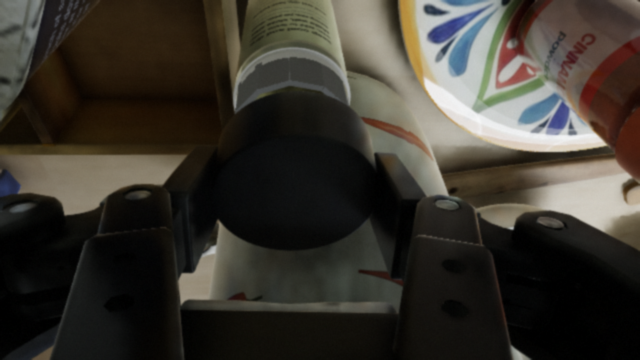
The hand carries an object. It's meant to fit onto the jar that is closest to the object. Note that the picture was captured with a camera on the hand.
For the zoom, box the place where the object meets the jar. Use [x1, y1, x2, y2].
[190, 0, 430, 240]
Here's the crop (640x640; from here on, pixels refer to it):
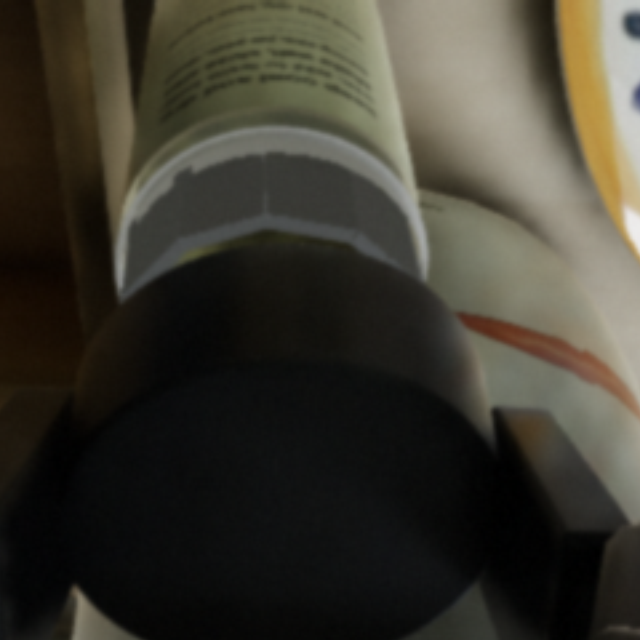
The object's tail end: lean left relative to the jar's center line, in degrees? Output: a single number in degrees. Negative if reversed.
0
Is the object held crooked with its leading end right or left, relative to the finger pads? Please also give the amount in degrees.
Left, 2 deg
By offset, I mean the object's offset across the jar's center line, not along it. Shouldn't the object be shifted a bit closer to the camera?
No
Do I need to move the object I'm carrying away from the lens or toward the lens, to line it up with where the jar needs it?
I need to move it away from the lens.
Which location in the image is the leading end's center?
(281, 418)
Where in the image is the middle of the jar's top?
(277, 359)
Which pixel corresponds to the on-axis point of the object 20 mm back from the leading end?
(283, 540)
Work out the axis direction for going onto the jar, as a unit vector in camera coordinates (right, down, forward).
[-0.06, -0.70, 0.71]
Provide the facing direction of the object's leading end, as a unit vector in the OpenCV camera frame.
[-0.06, -0.70, 0.71]
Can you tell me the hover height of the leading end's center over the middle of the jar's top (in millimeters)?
17 mm
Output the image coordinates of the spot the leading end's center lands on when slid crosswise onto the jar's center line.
(280, 444)
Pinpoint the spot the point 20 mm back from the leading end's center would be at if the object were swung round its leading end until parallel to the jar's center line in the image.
(284, 540)
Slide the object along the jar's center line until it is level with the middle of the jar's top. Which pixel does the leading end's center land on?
(278, 333)
